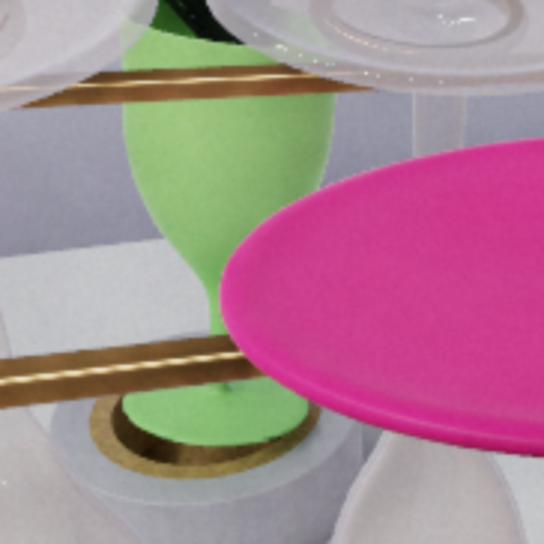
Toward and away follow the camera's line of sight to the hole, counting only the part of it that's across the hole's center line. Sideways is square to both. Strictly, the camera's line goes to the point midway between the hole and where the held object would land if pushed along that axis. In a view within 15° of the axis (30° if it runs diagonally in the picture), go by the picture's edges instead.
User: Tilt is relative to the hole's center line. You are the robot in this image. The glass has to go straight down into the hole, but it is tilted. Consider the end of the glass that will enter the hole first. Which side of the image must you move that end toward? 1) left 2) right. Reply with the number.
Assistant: 2

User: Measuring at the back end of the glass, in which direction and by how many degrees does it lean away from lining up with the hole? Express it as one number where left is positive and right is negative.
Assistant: -9°

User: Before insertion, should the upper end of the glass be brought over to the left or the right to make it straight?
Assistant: left

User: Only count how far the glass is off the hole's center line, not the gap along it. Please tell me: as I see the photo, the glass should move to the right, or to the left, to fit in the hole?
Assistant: To the left

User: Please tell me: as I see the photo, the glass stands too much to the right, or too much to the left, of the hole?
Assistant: Too much to the right

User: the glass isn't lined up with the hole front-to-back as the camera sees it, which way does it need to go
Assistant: back, away from the camera

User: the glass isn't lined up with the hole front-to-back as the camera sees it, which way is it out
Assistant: forward, toward the camera

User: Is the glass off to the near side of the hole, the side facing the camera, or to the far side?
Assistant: near

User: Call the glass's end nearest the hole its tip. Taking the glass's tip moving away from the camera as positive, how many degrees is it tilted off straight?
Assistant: -8°

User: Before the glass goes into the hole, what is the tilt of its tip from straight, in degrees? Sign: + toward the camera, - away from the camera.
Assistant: +8°

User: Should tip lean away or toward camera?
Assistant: away
